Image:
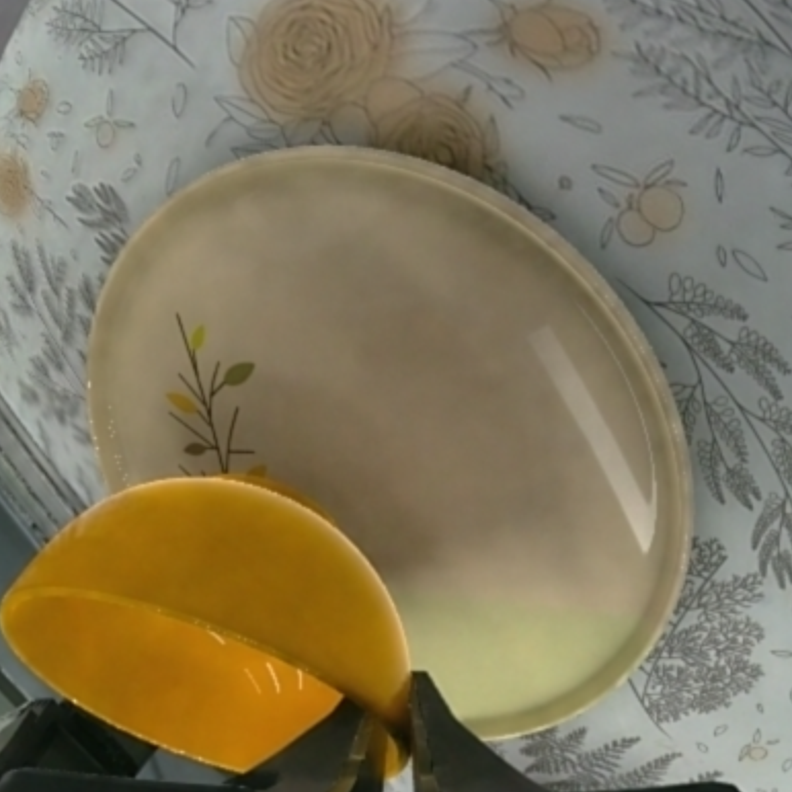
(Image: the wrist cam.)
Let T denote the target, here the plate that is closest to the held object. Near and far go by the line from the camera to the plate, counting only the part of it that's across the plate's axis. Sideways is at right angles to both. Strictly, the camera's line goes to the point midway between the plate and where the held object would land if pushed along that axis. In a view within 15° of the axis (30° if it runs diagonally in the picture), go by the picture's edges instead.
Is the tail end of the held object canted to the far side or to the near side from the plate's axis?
Far side
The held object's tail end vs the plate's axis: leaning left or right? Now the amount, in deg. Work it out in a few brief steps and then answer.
Leading end at [261, 536]
50 mm back along its center line: [203, 686]
If it were straight, that would be at [153, 649]
The difference has a component of 61.6 px right
At about 3.86 px/mm, that's 61.6 / 3.86 = 16.0 mm
Its tail end leans asin(16.0 / 50) = 19° that way, so its leading end points left
Answer: 19° right
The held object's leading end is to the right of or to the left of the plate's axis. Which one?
Left
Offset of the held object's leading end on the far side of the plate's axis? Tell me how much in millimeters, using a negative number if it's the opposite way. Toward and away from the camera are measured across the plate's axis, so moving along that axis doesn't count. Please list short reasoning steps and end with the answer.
Leading end at [261, 536], plate at [320, 516]
Gap along the axis ≈ 13.2 mm
Pushed straight in, it lands at [285, 513]
Its miss has a component of 23.0 px to the far side
Scale that way ≈ 2.18 px/mm
Offset = 23.0 / 2.18 = 10.6 mm
Answer: 10.6
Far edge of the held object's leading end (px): [229, 571]
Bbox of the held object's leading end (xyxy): [180, 472, 347, 588]
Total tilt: 19°
